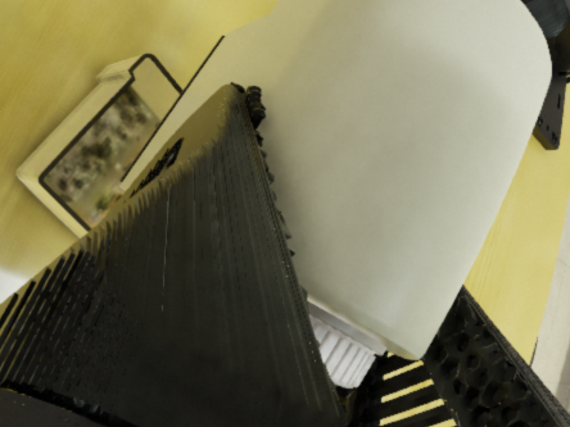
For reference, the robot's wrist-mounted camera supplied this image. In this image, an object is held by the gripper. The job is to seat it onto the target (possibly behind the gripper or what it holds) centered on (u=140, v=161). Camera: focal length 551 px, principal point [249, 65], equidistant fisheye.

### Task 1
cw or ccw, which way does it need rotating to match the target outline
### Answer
cw

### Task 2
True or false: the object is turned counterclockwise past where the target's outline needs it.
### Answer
True

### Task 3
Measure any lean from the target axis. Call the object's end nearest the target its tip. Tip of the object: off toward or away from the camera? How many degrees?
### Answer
Away, 13.3°

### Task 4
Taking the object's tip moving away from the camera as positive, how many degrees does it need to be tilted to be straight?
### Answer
-13.3°

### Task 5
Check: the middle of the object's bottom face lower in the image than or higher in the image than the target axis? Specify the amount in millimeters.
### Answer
Higher, 2.7 mm

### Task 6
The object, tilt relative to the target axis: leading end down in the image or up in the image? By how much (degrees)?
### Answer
Up, 1.2°

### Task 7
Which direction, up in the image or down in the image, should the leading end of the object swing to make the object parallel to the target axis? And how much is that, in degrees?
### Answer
Down, 1.2°

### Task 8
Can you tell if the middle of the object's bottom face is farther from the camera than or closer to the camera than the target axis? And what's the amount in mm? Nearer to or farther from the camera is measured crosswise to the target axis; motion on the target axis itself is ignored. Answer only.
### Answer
Farther, 8.8 mm

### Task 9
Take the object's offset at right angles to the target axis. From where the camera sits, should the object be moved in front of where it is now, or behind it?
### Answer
in front

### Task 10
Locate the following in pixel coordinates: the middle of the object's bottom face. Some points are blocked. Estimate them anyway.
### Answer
[243, 160]

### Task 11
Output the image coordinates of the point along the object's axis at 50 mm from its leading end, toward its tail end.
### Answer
[354, 170]

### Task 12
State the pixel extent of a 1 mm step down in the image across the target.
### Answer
3.1

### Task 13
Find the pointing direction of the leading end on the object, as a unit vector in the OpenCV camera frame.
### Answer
[-0.42, 0.12, 0.90]

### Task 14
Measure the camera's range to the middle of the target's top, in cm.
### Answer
17.8 cm

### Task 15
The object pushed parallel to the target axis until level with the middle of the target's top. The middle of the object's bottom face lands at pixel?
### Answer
[165, 155]

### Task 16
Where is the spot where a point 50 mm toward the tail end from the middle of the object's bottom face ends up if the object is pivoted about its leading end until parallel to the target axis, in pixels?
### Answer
[396, 167]

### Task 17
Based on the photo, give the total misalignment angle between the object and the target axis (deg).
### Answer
13.4°
